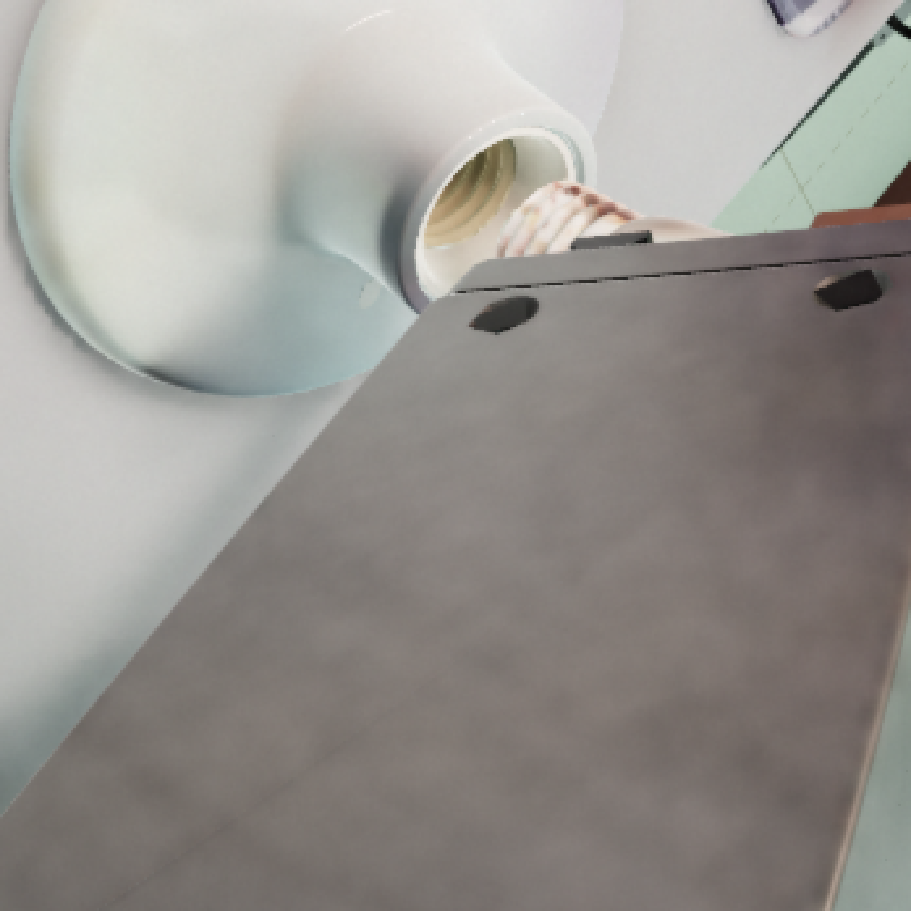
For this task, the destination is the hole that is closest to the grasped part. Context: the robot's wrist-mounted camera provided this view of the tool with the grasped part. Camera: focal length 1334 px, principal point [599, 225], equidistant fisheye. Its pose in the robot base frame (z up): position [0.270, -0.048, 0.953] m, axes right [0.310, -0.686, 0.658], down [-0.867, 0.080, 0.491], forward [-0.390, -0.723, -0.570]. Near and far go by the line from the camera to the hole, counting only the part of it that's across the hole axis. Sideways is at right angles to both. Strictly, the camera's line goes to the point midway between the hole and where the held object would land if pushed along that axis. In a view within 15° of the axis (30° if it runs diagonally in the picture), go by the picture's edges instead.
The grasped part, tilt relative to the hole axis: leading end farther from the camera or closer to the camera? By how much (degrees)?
0.9 degrees closer
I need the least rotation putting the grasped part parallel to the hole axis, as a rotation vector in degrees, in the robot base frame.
[-4, -6, 0]
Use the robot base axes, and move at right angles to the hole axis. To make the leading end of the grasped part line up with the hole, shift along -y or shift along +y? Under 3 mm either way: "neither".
neither
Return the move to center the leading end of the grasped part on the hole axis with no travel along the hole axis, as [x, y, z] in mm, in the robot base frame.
[0.1, 0.2, 0.0]
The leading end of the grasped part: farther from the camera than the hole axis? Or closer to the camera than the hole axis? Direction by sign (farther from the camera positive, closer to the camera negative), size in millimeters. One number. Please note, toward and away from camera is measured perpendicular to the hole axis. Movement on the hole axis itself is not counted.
0.2
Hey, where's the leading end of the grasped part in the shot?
[513, 229]
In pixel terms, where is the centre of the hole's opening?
[503, 221]
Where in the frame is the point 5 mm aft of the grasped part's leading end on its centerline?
[533, 241]
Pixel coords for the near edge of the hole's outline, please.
[448, 178]
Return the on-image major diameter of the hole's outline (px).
211
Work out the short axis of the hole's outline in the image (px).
130
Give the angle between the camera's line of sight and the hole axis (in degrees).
51.9
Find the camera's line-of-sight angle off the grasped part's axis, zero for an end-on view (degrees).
53.6
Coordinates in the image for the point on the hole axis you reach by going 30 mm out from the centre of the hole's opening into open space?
[615, 310]
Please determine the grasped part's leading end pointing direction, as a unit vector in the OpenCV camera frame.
[-0.74, -0.40, 0.55]
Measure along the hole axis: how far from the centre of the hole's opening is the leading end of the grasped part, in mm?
2.8 mm
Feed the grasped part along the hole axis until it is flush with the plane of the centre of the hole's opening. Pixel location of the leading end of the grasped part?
[504, 222]
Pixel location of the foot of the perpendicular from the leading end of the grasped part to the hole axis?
[512, 229]
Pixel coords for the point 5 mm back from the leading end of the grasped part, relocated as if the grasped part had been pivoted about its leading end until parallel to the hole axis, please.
[531, 243]
